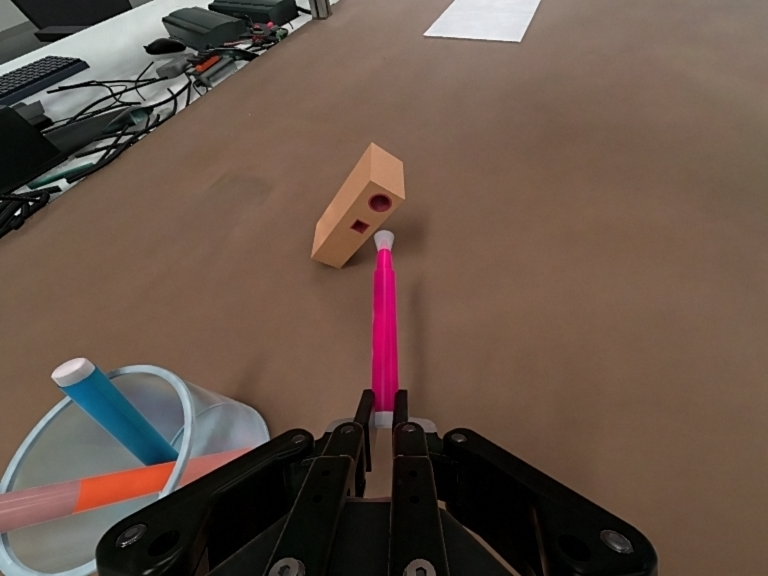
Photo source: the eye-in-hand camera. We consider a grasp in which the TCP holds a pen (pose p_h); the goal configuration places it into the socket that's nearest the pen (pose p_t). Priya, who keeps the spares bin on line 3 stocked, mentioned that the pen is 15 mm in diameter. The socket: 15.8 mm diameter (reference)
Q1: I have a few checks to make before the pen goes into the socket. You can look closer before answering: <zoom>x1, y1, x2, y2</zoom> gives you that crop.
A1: <zoom>330, 160, 480, 310</zoom>
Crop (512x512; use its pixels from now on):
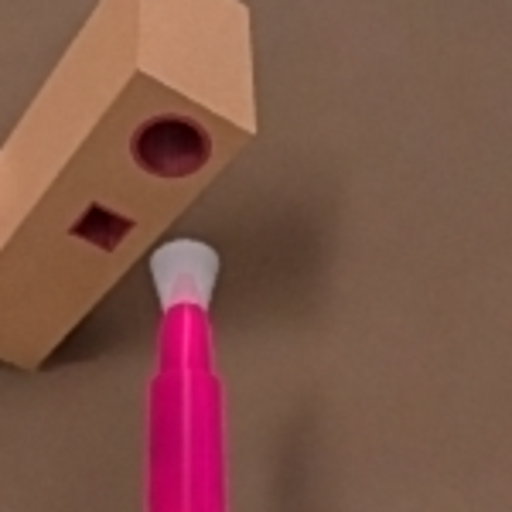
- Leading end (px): (184, 257)
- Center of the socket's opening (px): (170, 147)
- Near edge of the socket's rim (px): (170, 120)
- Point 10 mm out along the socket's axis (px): (170, 176)
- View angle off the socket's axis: 41°
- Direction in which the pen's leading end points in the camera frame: [0.00, -0.85, 0.52]
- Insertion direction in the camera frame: [0.00, -0.85, 0.53]
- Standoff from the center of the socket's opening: 33.5 mm
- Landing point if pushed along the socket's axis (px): (184, 152)
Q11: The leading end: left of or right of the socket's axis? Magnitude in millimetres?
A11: 3.3 mm right
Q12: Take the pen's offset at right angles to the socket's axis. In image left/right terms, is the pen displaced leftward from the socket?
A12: No
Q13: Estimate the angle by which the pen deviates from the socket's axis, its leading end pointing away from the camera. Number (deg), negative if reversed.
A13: -1
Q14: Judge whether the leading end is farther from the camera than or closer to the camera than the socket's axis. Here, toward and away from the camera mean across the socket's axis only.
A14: Farther
